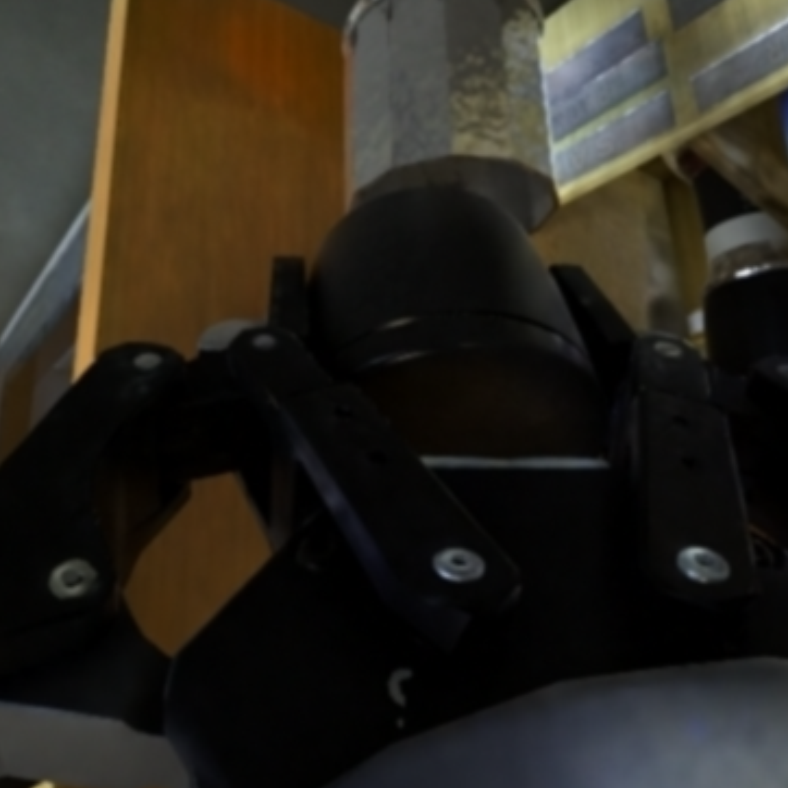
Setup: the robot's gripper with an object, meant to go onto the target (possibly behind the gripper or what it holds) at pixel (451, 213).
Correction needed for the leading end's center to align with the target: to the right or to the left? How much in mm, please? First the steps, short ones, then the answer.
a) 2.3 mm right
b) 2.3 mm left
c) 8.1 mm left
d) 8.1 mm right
Leading end at [420, 277], target at [451, 213]
Gap along the axis ≈ 16.4 mm
Pushed straight on, it lands at [416, 214]
Its miss has a component of 34.5 px to the left
Scale that way ≈ 4.25 px/mm
Offset = 34.5 / 4.25 = 8.1 mm
So: d
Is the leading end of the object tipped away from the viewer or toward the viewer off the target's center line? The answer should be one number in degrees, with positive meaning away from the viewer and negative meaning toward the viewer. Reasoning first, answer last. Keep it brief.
If it were straight, the object would be seen about 67° from end-on
It's seen about 42° from end-on
Its rear end leans 67 - 42 = 25° toward the viewer, so its leading end points away from the viewer
So: 25
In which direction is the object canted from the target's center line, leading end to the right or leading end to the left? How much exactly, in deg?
5 deg left
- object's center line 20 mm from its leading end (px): [430, 339]
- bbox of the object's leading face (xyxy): [310, 184, 531, 353]
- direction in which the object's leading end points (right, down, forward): [-0.03, -0.71, 0.70]
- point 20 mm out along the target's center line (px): [457, 291]
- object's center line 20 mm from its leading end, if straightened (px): [424, 360]
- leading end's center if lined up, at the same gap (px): [455, 276]
